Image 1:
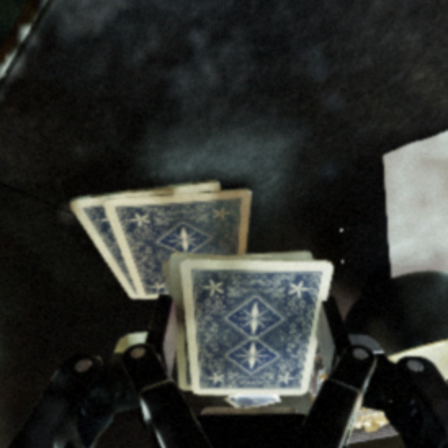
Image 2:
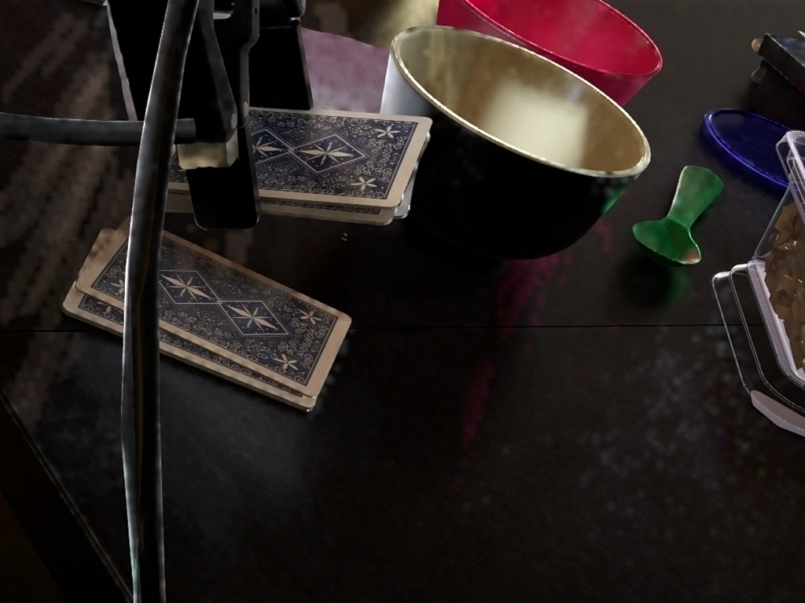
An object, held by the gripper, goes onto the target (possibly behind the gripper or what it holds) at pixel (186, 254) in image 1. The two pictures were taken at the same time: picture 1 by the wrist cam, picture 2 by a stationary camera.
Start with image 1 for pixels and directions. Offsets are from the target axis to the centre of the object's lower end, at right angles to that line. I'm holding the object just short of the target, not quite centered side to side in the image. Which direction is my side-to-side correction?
Leftward.
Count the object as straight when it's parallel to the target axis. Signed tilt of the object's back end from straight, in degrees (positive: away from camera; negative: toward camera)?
-24°
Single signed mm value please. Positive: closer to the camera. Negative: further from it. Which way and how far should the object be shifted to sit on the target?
4
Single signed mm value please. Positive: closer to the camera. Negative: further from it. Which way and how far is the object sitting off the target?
-4
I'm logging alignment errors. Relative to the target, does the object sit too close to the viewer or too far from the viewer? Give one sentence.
It sits too far from the viewer.
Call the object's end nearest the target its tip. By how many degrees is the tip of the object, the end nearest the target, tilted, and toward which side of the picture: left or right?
8° to the right
